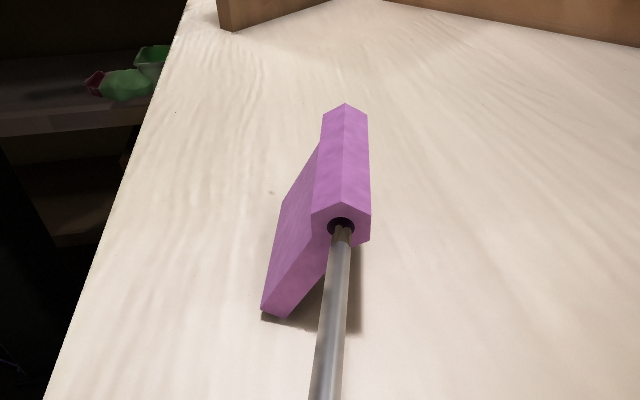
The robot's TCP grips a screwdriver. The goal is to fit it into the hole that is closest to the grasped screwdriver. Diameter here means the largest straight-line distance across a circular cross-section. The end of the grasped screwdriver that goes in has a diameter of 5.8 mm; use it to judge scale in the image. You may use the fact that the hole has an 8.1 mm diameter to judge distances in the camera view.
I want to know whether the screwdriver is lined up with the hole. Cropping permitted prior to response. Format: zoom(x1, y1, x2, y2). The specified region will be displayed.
zoom(270, 190, 400, 320)
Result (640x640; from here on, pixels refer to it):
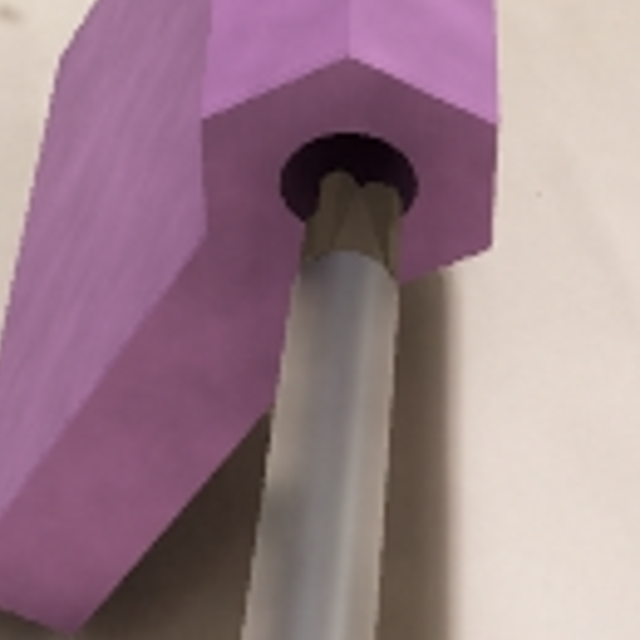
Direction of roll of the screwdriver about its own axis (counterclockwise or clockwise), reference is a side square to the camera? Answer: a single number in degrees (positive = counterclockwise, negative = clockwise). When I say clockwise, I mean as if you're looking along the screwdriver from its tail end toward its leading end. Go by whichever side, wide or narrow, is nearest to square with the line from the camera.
-13.2
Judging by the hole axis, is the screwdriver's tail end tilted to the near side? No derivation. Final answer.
yes
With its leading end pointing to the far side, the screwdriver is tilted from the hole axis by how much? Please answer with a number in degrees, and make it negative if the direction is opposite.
9.8
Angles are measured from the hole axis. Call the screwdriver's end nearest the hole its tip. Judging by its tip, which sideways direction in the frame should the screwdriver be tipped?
Left
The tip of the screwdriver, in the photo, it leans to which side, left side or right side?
right
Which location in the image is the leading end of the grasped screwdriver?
(355, 198)
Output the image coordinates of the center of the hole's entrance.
(348, 185)
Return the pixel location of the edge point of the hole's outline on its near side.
(350, 132)
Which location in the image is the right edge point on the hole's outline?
(418, 188)
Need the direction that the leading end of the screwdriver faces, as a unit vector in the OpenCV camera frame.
[0.10, -0.47, 0.87]
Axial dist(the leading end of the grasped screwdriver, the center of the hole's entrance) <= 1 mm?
yes
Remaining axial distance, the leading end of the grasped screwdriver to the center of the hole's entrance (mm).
1.0 mm
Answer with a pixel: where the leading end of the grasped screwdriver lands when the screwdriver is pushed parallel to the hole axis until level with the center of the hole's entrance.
(355, 187)
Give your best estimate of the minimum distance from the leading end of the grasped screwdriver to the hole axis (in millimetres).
0.4
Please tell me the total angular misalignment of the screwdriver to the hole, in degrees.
10.0
